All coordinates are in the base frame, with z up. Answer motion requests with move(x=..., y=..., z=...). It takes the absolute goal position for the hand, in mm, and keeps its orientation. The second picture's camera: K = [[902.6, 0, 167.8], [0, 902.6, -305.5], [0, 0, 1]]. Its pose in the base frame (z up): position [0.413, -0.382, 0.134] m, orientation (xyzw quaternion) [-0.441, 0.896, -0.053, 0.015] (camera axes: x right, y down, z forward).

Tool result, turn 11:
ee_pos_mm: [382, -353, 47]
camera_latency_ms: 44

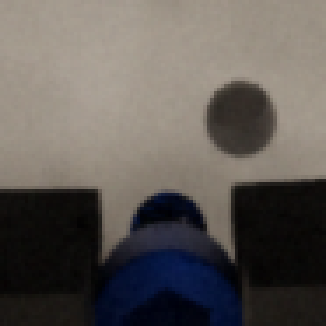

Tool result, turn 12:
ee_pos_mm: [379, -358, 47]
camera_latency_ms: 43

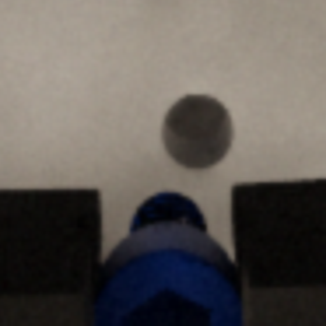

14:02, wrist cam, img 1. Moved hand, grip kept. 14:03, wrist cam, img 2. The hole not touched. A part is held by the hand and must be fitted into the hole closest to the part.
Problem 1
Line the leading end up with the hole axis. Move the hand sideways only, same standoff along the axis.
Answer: move(x=380, y=-364, z=47)
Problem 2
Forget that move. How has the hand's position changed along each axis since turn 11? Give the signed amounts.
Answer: [-3, -5, 0]
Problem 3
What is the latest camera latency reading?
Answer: 43 ms
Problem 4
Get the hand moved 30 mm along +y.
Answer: move(x=379, y=-328, z=47)
